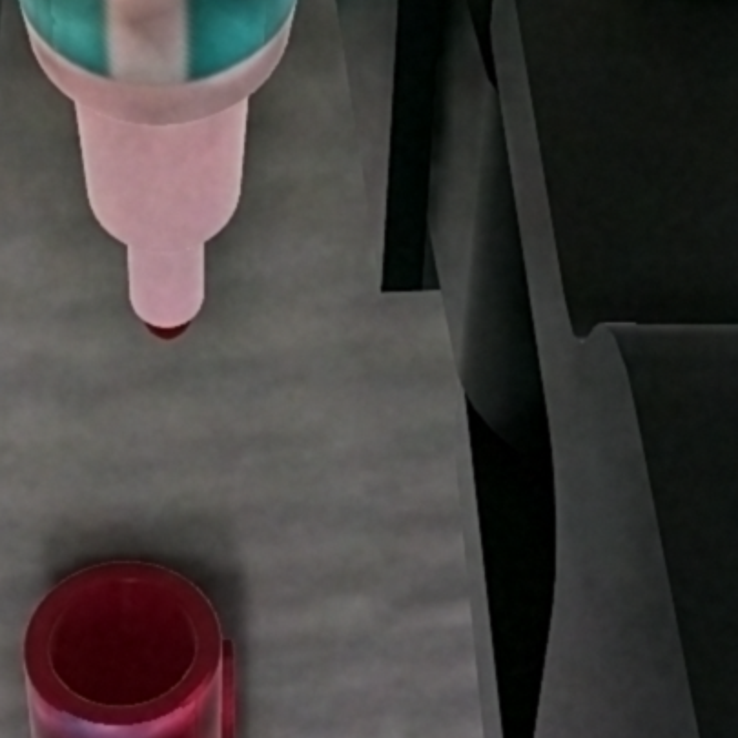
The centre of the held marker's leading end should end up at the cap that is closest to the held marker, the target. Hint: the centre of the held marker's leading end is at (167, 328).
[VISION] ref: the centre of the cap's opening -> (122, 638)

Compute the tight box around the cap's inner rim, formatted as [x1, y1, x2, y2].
[49, 578, 195, 702]
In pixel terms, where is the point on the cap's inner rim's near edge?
(123, 702)
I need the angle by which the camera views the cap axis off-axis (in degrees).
38
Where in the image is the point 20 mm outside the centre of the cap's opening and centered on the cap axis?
(113, 458)
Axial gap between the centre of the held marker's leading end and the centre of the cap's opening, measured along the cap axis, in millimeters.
30.3 mm
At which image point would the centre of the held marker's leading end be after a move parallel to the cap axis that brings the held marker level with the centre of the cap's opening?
(175, 609)
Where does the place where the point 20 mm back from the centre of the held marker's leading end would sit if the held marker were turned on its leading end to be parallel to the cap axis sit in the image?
(161, 108)
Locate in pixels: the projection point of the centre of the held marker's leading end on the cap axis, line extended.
(109, 355)
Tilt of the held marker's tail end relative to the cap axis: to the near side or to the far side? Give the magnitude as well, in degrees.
17 degrees to the near side
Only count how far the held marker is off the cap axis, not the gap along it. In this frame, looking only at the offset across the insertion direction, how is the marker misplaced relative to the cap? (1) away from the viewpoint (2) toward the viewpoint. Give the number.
1
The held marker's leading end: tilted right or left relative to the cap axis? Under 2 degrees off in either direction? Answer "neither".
neither
